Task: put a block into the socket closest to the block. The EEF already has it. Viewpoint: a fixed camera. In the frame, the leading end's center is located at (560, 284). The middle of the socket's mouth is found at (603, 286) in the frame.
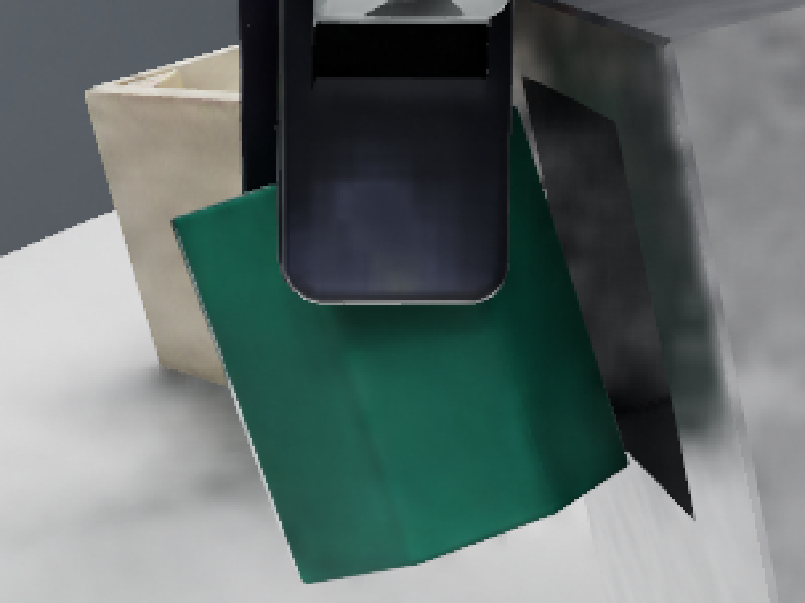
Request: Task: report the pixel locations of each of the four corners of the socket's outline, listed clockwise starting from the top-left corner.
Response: (520, 73), (615, 120), (696, 522), (594, 418)
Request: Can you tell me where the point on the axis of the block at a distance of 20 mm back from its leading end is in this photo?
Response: (386, 343)
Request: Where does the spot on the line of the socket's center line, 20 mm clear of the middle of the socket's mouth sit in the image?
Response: (420, 336)
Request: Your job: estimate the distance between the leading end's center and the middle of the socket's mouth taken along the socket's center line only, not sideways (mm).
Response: 2.6
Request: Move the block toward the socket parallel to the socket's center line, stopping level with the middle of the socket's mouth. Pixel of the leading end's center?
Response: (583, 278)
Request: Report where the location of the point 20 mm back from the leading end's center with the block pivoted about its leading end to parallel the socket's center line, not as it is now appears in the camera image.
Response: (383, 332)
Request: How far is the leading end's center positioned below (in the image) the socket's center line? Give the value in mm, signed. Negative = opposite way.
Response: -1.3
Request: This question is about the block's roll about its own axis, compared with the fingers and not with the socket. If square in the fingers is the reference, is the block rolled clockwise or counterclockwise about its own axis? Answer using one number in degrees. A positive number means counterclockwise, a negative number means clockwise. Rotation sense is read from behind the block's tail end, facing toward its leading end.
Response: 6.5
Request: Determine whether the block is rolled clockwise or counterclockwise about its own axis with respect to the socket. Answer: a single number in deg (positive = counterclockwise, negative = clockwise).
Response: 10.9
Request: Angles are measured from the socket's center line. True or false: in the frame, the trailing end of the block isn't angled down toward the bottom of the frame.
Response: False
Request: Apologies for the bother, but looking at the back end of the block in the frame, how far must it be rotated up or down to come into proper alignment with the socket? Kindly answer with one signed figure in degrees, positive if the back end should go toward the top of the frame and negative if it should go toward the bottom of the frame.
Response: +3.3°
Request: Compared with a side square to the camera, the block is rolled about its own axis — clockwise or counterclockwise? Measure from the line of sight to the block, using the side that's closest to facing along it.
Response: clockwise
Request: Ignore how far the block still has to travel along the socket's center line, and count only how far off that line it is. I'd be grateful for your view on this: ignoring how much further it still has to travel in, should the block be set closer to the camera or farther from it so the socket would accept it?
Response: closer
